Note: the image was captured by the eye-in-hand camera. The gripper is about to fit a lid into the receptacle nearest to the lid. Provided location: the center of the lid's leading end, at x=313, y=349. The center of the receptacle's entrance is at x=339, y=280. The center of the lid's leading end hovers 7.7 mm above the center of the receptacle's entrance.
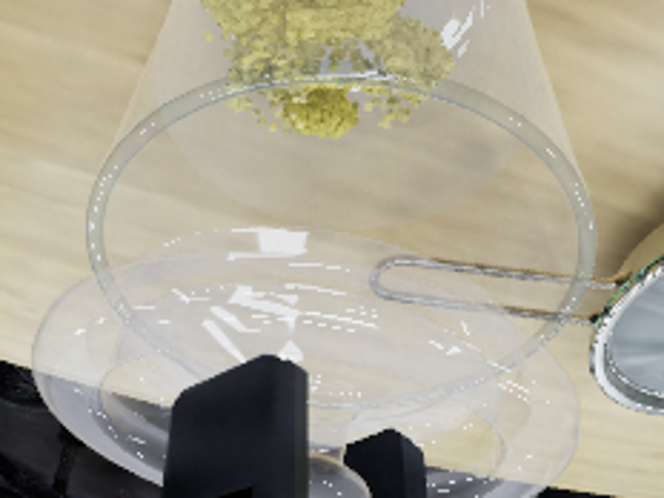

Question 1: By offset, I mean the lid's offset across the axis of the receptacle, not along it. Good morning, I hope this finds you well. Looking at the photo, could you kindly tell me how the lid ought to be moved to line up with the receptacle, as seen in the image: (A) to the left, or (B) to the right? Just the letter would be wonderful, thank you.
B
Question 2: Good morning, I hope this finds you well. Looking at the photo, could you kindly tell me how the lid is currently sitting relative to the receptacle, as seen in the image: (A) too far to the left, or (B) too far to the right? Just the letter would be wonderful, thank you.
A
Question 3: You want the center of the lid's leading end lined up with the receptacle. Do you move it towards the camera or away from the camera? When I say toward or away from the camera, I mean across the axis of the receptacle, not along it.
towards
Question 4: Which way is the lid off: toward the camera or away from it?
Away from the camera, 9.6 mm.
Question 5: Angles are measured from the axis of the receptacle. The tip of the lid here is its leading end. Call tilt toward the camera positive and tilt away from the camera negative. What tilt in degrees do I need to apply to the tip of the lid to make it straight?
-6°
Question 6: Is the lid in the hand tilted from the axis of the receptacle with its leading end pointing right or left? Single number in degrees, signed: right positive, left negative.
+5
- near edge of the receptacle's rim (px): x=352, y=84
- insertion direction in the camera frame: [0.05, -0.69, 0.72]
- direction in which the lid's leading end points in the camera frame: [0.14, -0.76, 0.64]
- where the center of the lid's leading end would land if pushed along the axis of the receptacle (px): x=315, y=313
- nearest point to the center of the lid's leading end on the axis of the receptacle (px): x=337, y=317
